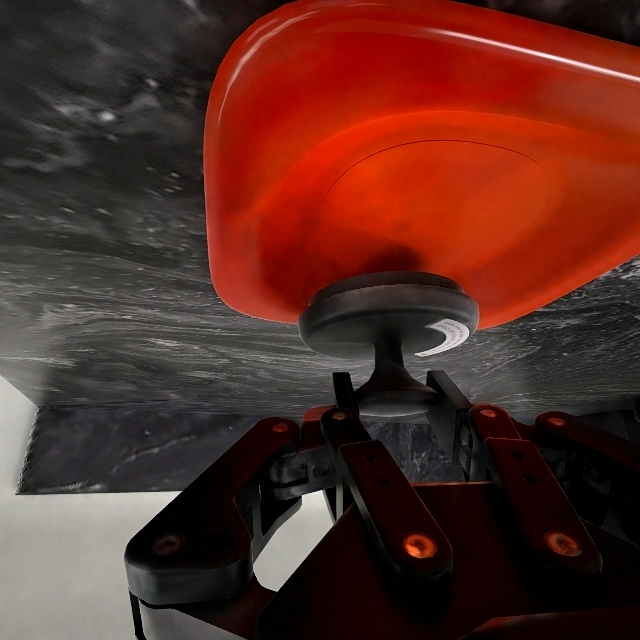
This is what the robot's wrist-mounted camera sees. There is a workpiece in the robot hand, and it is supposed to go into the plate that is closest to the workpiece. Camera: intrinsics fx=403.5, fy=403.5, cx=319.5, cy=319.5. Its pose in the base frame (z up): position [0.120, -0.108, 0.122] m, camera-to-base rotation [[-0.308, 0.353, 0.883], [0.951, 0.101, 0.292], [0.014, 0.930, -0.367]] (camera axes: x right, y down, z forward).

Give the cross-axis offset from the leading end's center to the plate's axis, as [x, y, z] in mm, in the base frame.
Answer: [-37.3, -1.8, 0.0]
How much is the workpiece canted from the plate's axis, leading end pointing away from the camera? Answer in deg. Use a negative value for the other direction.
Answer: -2
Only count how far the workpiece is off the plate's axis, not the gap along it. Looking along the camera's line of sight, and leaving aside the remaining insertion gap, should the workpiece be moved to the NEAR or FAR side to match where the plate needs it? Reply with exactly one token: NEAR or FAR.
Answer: NEAR
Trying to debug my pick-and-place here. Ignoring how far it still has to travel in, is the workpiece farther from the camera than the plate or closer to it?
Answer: Farther
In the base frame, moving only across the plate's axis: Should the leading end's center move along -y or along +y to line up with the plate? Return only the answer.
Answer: -y
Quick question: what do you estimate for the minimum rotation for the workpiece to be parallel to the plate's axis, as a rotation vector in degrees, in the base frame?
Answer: [1, -1, 0]
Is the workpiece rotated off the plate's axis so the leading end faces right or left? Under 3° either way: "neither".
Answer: neither
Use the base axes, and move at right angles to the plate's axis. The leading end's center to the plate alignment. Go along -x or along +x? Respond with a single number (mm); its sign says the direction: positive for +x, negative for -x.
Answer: -37
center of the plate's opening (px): (426, 260)
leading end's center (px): (384, 305)
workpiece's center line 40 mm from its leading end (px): (392, 398)
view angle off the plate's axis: 61°
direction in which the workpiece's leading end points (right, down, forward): [-0.02, -0.94, 0.34]
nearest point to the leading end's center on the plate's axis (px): (427, 264)
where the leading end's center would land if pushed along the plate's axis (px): (384, 302)
